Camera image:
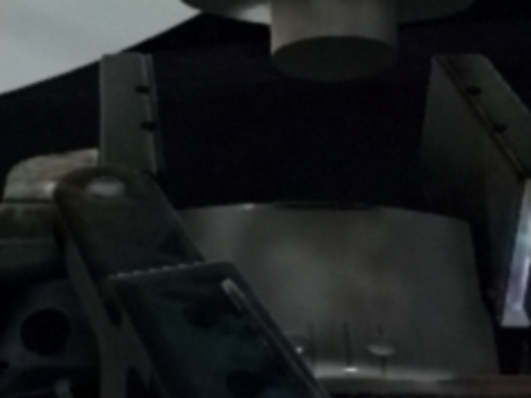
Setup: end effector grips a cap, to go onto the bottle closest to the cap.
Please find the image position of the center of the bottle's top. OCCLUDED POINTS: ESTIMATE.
(334, 59)
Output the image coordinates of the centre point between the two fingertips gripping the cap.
(284, 111)
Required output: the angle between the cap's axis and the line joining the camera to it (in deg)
70 deg
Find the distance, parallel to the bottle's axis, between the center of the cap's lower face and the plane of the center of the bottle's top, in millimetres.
27 mm
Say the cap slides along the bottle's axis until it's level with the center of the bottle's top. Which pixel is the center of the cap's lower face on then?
(293, 60)
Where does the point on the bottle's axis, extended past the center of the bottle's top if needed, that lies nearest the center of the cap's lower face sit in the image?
(343, 242)
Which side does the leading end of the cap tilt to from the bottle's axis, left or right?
left
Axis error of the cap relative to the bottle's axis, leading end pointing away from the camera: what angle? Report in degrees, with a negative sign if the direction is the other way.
+7
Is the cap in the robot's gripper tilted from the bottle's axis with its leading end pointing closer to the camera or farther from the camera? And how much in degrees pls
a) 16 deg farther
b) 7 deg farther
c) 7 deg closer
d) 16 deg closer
b
